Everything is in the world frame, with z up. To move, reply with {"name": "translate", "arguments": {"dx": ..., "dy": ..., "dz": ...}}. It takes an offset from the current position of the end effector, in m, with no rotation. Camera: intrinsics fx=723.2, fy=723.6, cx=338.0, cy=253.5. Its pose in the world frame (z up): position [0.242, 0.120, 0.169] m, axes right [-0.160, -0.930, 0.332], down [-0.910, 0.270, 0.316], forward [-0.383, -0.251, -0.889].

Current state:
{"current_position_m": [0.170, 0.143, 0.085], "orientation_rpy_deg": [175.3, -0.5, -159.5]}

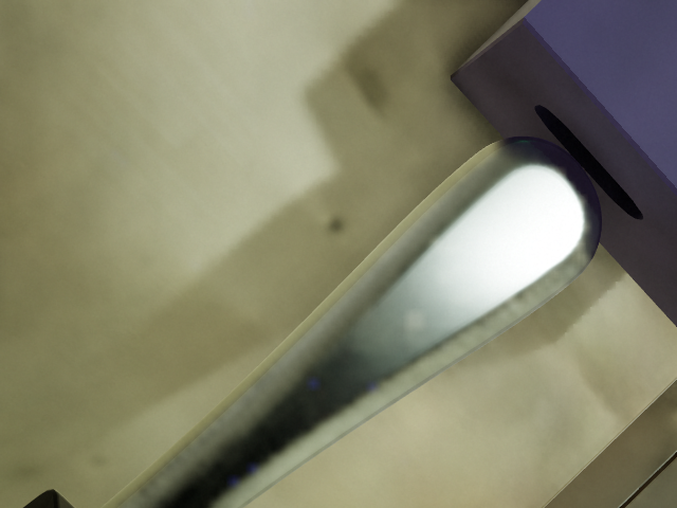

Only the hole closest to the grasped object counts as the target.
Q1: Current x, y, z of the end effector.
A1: [0.170, 0.143, 0.085]

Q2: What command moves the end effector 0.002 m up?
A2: {"name": "translate", "arguments": {"dx": 0.000, "dy": 0.000, "dz": 0.002}}

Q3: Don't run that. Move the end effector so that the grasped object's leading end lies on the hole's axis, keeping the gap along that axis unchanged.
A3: {"name": "translate", "arguments": {"dx": -0.002, "dy": -0.001, "dz": -0.003}}
